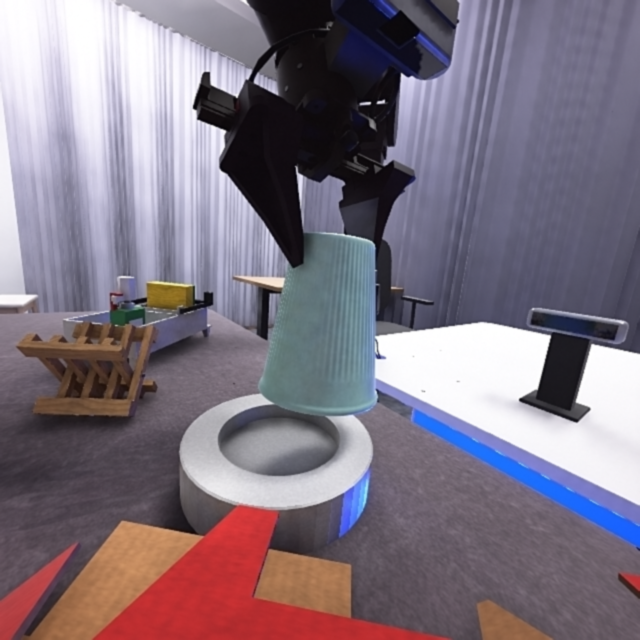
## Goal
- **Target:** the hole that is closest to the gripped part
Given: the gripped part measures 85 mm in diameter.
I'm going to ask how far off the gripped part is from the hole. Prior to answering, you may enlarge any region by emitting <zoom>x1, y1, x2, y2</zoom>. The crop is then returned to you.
<zoom>100, 200, 460, 560</zoom>
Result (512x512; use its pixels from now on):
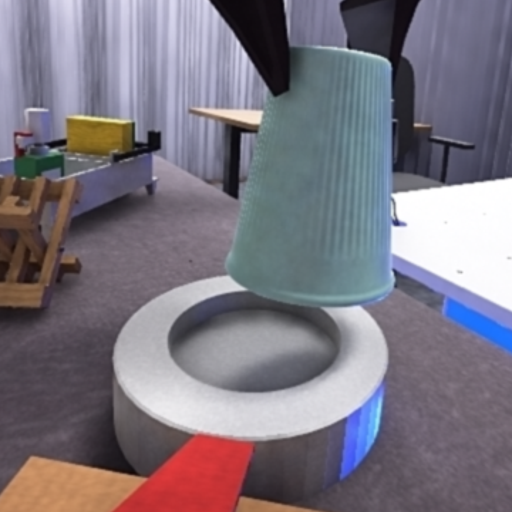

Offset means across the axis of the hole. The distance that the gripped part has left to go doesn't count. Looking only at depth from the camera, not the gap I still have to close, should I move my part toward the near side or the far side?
Toward the near side.

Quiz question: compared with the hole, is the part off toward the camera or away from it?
Away from it

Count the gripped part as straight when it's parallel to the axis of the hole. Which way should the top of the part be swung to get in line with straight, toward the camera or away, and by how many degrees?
Toward the camera, 4°

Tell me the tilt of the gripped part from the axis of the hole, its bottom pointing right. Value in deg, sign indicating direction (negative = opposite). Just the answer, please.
-2

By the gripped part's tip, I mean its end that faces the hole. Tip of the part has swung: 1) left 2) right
1
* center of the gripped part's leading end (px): (309, 270)
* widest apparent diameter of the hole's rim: 174 px
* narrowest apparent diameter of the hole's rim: 102 px
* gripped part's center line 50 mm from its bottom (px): (320, 173)
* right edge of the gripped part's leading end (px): (392, 277)
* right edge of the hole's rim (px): (341, 336)
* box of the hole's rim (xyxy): [167, 290, 341, 392]
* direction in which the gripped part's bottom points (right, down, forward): [-0.11, 0.99, 0.12]
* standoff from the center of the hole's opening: 33.5 mm
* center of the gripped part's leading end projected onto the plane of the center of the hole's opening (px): (304, 329)
